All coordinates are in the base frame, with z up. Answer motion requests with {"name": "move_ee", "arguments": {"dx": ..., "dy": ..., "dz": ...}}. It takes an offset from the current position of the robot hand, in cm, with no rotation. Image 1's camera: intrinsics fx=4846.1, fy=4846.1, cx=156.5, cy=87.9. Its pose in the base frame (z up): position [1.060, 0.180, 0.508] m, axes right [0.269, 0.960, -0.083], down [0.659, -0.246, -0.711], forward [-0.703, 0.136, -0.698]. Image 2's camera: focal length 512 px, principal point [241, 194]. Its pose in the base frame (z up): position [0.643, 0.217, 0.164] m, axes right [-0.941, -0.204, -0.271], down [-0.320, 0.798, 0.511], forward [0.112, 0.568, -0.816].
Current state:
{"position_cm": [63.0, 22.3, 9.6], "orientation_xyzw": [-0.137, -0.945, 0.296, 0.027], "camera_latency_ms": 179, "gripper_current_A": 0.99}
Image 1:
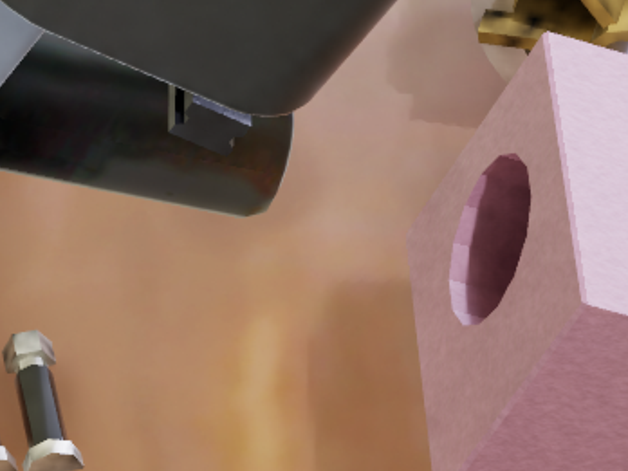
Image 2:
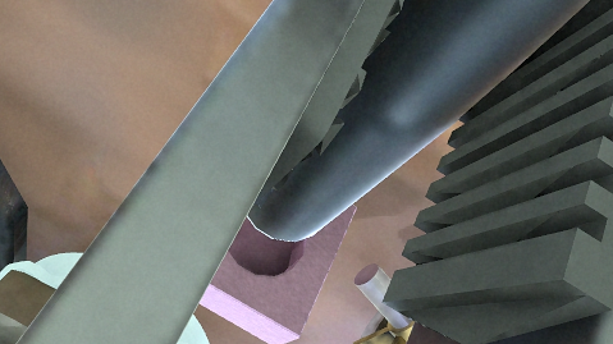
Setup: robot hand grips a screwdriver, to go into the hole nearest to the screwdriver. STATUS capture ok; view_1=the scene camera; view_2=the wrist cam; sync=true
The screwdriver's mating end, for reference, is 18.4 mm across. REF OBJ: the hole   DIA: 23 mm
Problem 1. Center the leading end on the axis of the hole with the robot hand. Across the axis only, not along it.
{"name": "move_ee", "arguments": {"dx": -0.4, "dy": -0.3, "dz": -0.7}}
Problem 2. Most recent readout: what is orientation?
[-0.137, -0.945, 0.296, 0.027]
